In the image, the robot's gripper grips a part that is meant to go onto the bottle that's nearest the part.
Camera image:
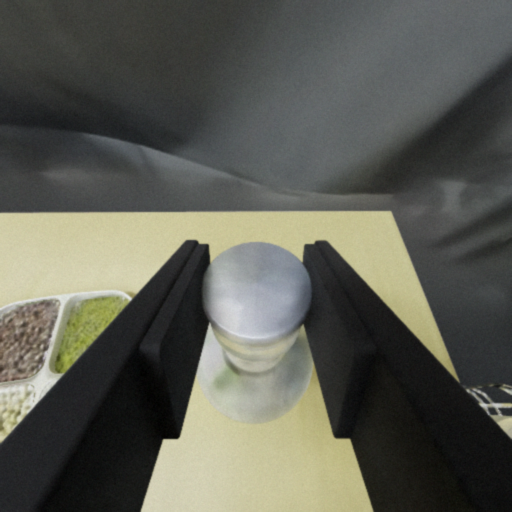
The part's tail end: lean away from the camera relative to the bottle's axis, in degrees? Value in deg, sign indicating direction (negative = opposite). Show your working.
If it were straight, the part would be seen about 17° from end-on
It's seen about 22° from end-on
Its tail end leans 22 - 17 = 5° away from the camera, so its lower end points towards the camera
Answer: 5
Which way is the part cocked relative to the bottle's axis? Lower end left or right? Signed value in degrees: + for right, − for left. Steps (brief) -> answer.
Lower end at [256, 316]
20 mm back along its center line: [256, 287]
If it were straight, that would be at [257, 292]
The difference has a component of 1.2 px left
At about 3.86 px/mm, that's 1.2 / 3.86 = 0.3 mm
Its tail end leans asin(0.3 / 20) = 1° that way, so its lower end points right
Answer: 1
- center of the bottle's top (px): [256, 321]
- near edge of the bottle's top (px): [253, 364]
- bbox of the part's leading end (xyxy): [212, 278, 300, 363]
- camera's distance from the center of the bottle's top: 8.6 cm
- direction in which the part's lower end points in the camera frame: [-0.01, 0.58, 0.81]
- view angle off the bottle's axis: 16 degrees
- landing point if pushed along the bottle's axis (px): [255, 320]
